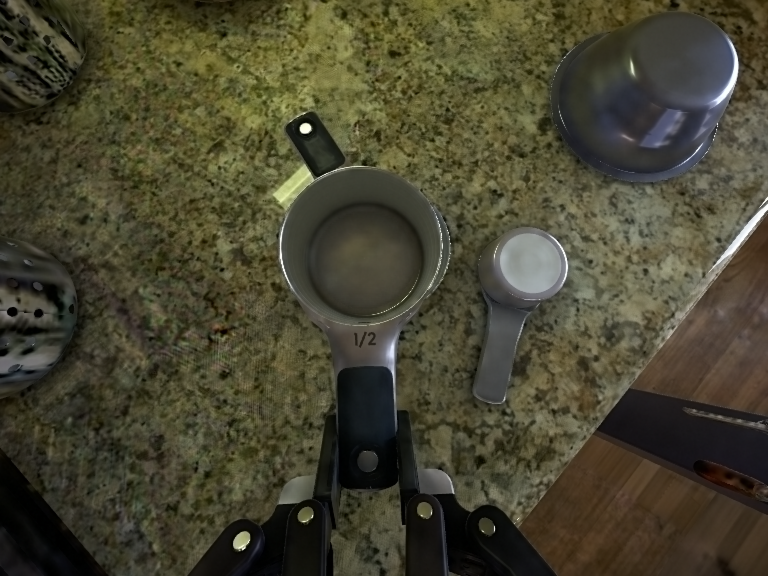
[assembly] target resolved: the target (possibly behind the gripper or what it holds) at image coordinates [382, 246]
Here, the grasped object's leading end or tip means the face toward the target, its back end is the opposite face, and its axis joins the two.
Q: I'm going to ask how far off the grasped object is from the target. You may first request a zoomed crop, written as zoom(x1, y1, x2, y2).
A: zoom(210, 130, 530, 450)
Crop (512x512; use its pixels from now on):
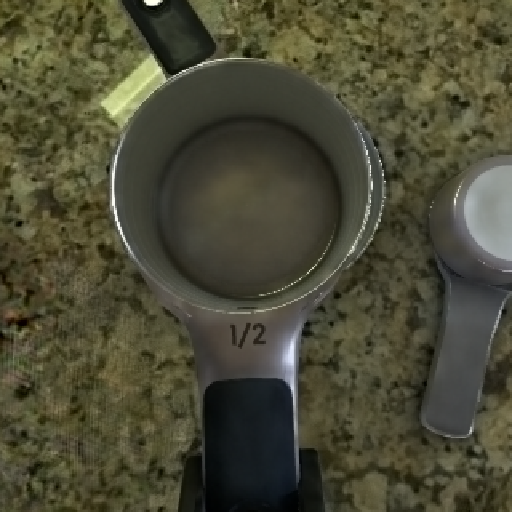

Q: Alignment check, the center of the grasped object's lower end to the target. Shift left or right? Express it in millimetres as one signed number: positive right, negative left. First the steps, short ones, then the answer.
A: Leading end at (248, 206), target at (275, 186)
Gap along the axis ≈ 25.4 mm
Pushed straight in, it lands at (251, 222)
Its miss has a component of 24.3 px left
Scale that way ≈ 2.53 px/mm
Offset = 24.3 / 2.53 = 9.6 mm
=> 9.6

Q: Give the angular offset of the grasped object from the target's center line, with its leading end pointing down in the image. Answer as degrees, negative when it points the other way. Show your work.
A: Leading end at (248, 206)
30 mm back along its center line: (241, 186)
If it were straight, that would be at (242, 182)
The difference has a component of 4.8 px down in the image
At about 3.4 px/mm, that's 4.8 / 3.4 = 1.4 mm
Its back end leans asin(1.4 / 30) = 3° that way, so its leading end points up in the image
=> -3

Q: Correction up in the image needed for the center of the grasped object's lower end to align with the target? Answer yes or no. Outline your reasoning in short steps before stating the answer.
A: Leading end at (248, 206), target at (275, 186)
Gap along the axis ≈ 25.4 mm
Pushed straight in, it lands at (251, 222)
Its miss has a component of 35.9 px down in the image
Scale that way ≈ 2.47 px/mm
Offset = 35.9 / 2.47 = 14.5 mm
=> Yes

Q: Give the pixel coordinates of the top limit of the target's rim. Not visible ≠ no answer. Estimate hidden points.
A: (275, 86)

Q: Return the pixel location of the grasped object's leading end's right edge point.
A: (343, 206)

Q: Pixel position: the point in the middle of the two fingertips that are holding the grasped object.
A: (253, 474)

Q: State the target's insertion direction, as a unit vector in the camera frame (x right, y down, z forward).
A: [-0.01, 0.15, 0.99]

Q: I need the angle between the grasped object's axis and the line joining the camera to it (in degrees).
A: 11°

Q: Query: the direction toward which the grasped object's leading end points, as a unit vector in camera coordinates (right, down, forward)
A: [0.00, 0.10, 1.00]
